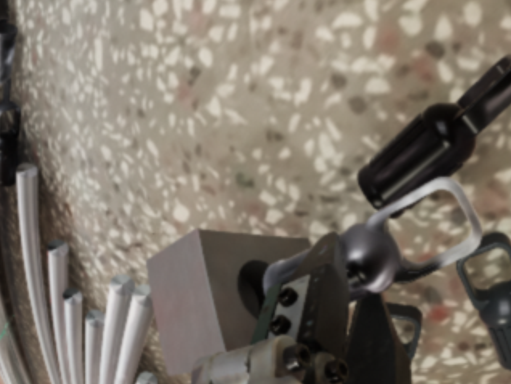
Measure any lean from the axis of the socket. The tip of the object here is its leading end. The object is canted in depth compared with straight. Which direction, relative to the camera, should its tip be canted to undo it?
Away from the camera
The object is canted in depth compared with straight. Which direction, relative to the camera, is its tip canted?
Toward the camera
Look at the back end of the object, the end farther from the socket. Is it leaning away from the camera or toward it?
Away
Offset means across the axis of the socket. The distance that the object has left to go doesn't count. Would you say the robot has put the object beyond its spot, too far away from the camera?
Yes
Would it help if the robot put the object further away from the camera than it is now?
No
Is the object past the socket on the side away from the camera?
Yes
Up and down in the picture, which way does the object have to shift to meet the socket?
Up
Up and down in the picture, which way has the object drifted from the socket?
Down
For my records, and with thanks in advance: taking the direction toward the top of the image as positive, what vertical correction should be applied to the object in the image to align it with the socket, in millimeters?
+4.8 mm
